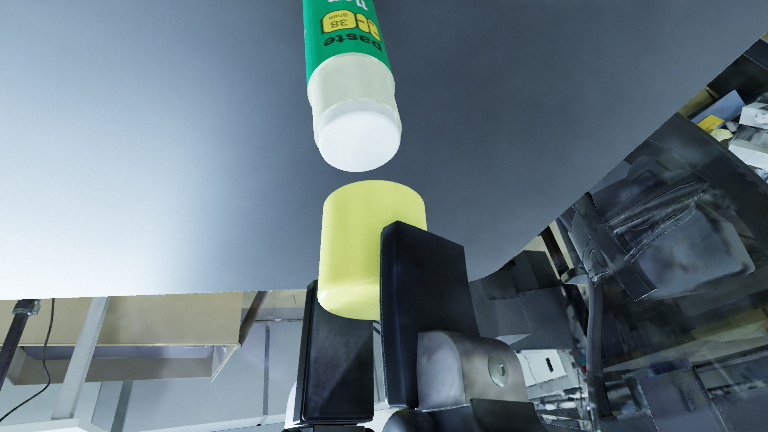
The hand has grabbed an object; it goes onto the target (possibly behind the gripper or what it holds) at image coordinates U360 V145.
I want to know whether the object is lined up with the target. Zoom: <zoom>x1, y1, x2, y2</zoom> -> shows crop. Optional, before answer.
<zoom>190, 0, 540, 350</zoom>
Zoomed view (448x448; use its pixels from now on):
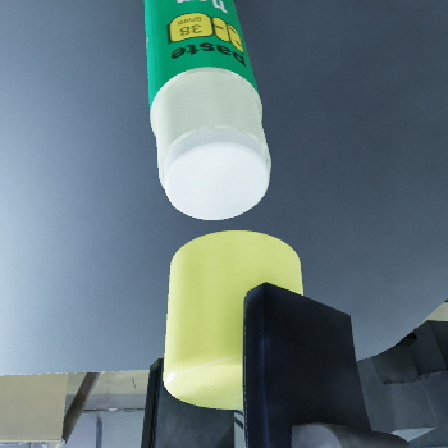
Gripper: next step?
Tilt the object's rear end 7° right, pivoting on its leading end. Shift the object 12.7 mm toward the camera. Then push it straight on.
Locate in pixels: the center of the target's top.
(218, 186)
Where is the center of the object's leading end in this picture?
(235, 270)
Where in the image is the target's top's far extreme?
(223, 221)
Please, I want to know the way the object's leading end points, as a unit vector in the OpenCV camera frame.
[-0.03, -0.84, 0.54]
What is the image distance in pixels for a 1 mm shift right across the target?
4.3
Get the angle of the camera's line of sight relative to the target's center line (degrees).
45°
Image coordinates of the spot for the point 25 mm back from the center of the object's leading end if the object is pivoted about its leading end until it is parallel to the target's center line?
(251, 367)
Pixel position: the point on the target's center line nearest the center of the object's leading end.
(226, 238)
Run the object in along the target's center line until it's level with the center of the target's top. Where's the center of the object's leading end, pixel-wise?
(227, 220)
